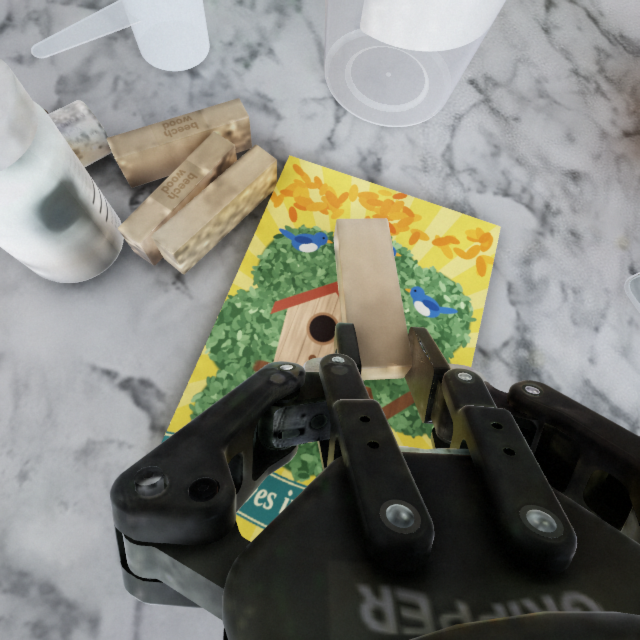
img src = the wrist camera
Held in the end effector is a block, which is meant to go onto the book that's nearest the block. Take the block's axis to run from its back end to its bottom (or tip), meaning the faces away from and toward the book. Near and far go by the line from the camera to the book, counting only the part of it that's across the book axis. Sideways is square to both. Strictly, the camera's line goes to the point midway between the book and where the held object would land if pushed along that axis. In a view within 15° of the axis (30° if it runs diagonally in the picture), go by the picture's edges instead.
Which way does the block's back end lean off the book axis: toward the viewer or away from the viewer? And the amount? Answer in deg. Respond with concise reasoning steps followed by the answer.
Bottom at (365, 303)
10 mm back along its center line: (369, 291)
If it were straight, that would be at (370, 295)
The difference has a component of 2.7 px away from the viewer
At about 2.08 px/mm, that's 2.7 / 2.08 = 1.3 mm
Its back end leans asin(1.3 / 10) = 7° that way, so its bottom points toward the viewer
=> away, 7°

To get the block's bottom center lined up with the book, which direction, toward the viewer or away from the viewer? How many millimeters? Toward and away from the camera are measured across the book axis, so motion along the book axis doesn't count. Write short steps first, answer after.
Bottom at (365, 303), book at (344, 343)
Gap along the axis ≈ 22.5 mm
Pushed straight on, it lands at (357, 318)
Its miss has a component of 28.2 px away from the viewer
Scale that way ≈ 1.86 px/mm
Offset = 28.2 / 1.86 = 15.2 mm
=> toward, 15.2 mm

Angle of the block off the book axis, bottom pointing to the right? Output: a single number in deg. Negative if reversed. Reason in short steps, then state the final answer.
Bottom at (365, 303)
10 mm back along its center line: (369, 291)
If it were straight, that would be at (370, 295)
The difference has a component of 2.1 px to the left
At about 2.28 px/mm, that's 2.1 / 2.28 = 0.9 mm
Its back end leans asin(0.9 / 10) = 5° that way, so its bottom points to the right
=> +5

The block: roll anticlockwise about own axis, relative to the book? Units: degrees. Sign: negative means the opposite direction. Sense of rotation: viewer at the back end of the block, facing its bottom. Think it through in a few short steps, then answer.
Across its bottom, its midline runs from (339, 303) to (391, 302)
Matched to the book, that would run from (340, 295) to (391, 311)
So it's rolled about 21° anticlockwise
=> +21
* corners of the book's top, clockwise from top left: (289, 153), (502, 226), (421, 605), (133, 501)
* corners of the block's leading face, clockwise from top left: (333, 238), (381, 238), (404, 379), (346, 381)
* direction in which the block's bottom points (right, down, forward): [-0.07, 0.46, 0.89]
